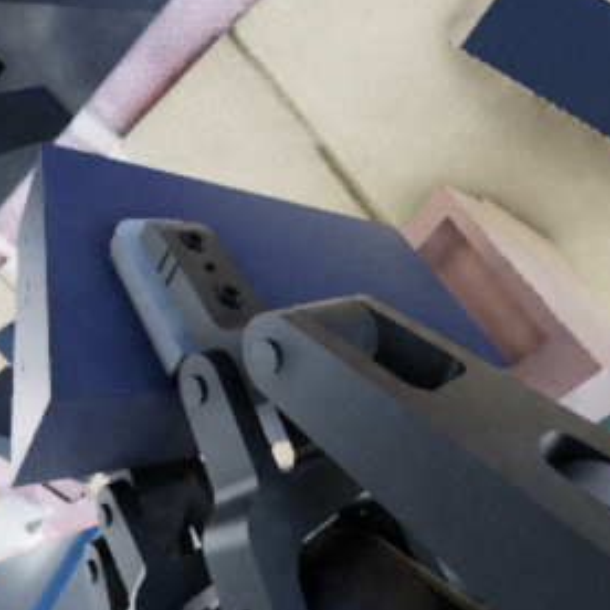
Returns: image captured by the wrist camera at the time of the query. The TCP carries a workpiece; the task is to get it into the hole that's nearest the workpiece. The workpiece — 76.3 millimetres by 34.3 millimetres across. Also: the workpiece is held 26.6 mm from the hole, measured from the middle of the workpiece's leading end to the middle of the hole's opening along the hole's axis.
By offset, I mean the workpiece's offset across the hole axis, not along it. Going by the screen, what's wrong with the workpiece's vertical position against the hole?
It's low
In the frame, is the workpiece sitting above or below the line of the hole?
Below
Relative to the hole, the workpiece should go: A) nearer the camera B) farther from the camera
B
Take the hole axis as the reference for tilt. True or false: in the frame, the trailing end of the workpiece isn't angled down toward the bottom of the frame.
False
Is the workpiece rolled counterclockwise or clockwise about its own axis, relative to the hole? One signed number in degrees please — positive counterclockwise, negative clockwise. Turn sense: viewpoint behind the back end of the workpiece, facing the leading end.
-1
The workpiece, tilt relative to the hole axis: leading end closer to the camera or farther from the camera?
farther
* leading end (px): (418, 312)
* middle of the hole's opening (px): (459, 296)
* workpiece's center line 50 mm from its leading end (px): (338, 307)
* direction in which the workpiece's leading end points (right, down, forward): [0.81, 0.14, 0.57]
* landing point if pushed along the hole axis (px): (461, 325)
